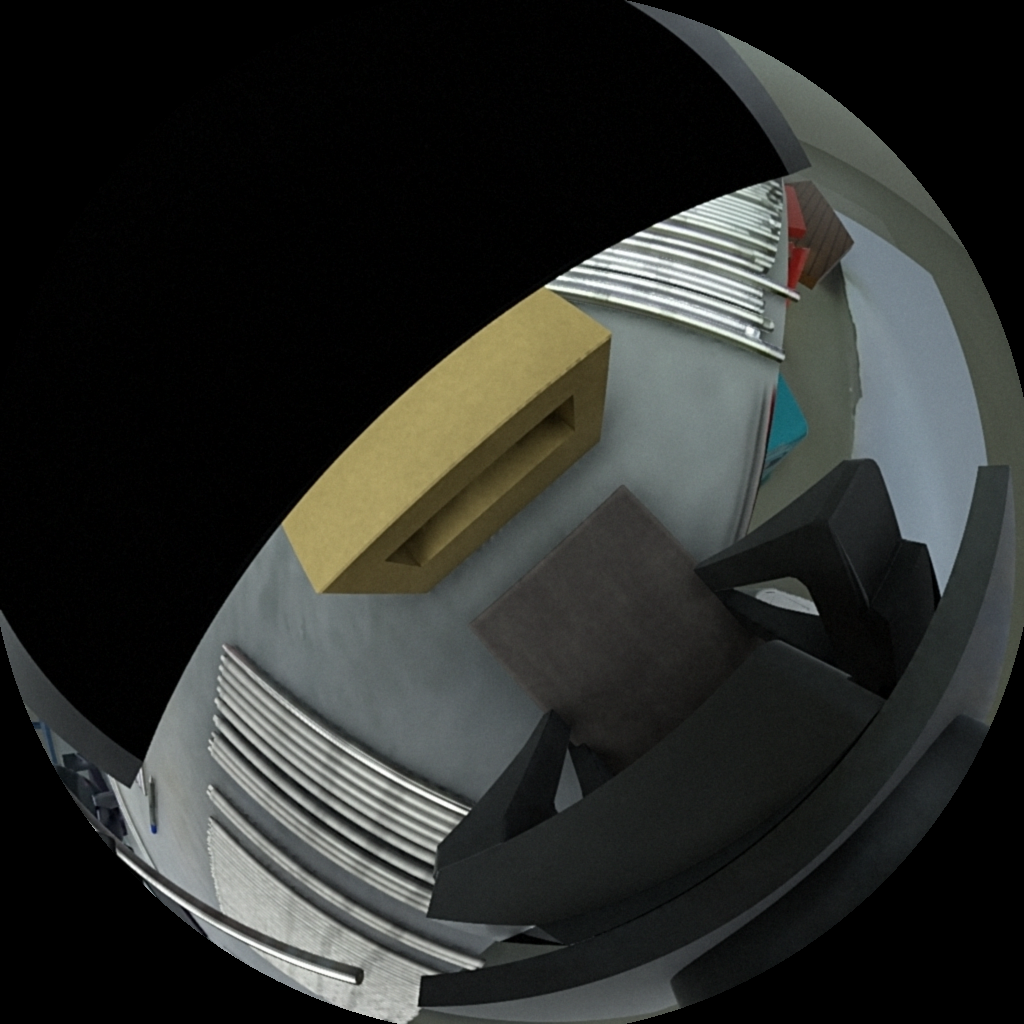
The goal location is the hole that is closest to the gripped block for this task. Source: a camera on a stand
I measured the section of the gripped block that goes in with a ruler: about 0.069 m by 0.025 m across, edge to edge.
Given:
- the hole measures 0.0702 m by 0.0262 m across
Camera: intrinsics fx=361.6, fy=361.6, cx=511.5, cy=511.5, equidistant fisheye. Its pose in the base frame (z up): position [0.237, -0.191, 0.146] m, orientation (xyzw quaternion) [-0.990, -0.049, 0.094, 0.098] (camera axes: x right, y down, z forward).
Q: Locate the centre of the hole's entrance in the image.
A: [488, 489]
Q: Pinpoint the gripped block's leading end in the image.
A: [548, 558]
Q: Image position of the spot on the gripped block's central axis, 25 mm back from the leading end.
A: [596, 611]
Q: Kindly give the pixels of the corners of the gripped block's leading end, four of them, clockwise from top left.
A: [466, 625], [623, 482], [615, 501], [485, 619]
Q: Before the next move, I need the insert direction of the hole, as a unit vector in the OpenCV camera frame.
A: [-0.64, -0.72, 0.27]
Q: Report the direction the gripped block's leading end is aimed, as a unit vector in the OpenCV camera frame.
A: [-0.65, -0.71, 0.28]
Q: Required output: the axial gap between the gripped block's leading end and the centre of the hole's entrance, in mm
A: 24.8
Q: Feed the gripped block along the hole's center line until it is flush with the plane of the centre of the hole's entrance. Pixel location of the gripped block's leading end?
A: [504, 507]
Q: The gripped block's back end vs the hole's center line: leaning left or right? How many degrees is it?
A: 1° right
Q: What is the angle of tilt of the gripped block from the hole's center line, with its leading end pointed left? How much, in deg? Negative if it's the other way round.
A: 1
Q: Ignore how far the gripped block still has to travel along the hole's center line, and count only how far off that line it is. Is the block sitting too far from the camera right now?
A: Yes
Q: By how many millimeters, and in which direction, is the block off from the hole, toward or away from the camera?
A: 24.9 mm away from the camera
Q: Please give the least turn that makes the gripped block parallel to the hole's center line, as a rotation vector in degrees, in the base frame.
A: [0, 0, -1]
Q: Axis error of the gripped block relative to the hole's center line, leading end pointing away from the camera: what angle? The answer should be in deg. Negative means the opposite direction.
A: 1
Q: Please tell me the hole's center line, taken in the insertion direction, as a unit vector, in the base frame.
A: [-0.73, 0.68, 0.00]
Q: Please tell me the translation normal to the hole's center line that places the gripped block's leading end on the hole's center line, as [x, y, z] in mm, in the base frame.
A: [0.3, 0.3, 24.9]
